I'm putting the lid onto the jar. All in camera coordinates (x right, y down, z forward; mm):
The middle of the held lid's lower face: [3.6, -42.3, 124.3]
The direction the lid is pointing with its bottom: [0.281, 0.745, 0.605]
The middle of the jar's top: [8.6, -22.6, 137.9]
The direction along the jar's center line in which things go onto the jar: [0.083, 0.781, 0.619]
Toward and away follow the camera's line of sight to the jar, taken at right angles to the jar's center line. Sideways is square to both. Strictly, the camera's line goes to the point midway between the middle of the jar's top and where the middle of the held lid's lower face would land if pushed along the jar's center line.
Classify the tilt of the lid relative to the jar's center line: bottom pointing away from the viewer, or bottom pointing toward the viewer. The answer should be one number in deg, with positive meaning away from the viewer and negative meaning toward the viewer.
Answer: 1

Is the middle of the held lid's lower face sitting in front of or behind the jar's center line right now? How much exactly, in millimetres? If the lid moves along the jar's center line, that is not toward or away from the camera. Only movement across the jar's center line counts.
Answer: Behind, 1.5 mm

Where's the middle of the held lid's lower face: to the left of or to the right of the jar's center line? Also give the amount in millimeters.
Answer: Left, 3.0 mm

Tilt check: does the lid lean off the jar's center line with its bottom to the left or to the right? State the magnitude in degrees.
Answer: Right, 12°
